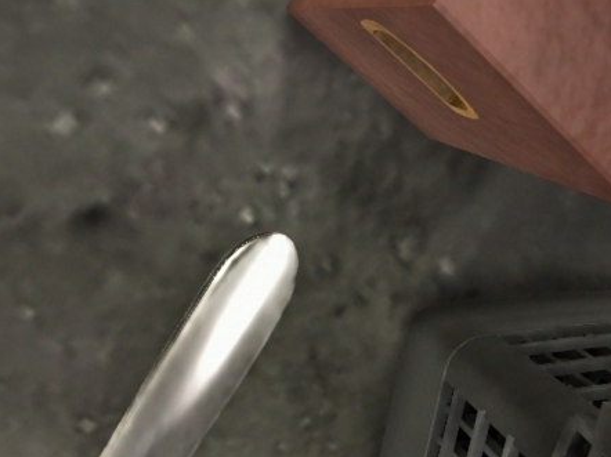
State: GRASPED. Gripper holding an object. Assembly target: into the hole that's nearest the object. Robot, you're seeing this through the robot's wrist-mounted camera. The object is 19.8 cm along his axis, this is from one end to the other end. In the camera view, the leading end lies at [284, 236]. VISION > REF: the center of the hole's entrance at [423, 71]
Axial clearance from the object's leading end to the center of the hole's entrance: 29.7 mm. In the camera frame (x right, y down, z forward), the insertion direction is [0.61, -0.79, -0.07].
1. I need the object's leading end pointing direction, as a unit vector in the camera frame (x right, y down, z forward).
[0.54, -0.83, 0.13]
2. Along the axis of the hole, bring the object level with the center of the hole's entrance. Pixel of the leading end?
[416, 68]
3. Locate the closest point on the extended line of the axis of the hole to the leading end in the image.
[289, 241]
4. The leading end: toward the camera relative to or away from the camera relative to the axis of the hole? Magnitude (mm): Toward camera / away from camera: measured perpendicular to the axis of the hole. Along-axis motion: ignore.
Away, 1.3 mm
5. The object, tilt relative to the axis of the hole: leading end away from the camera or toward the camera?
Away
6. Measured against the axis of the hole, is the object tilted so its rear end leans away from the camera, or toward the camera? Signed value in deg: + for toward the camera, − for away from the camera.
11.1
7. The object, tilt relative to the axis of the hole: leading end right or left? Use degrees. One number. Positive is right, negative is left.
-5.5
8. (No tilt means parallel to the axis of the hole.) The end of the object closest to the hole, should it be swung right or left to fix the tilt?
It should be swung right.
